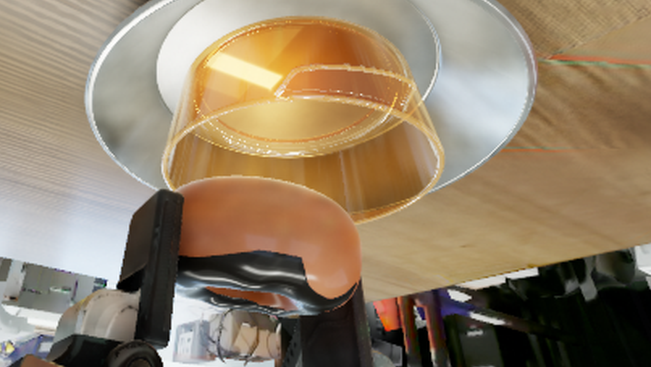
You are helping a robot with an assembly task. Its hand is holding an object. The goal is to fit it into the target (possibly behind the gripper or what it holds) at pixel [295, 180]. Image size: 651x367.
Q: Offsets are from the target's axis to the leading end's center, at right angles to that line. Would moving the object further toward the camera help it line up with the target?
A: No
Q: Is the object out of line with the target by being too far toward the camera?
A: Yes
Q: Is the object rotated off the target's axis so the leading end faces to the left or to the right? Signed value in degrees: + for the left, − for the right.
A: -4
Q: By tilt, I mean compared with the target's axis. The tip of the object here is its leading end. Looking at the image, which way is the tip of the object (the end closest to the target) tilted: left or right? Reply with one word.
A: right
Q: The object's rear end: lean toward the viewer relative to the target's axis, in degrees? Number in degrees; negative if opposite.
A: -6
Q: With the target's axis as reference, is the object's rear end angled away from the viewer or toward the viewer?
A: away
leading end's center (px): (254, 202)
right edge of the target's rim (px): (433, 180)
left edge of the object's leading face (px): (177, 196)
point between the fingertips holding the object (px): (249, 219)
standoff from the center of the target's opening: 10.0 mm
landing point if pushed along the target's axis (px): (254, 172)
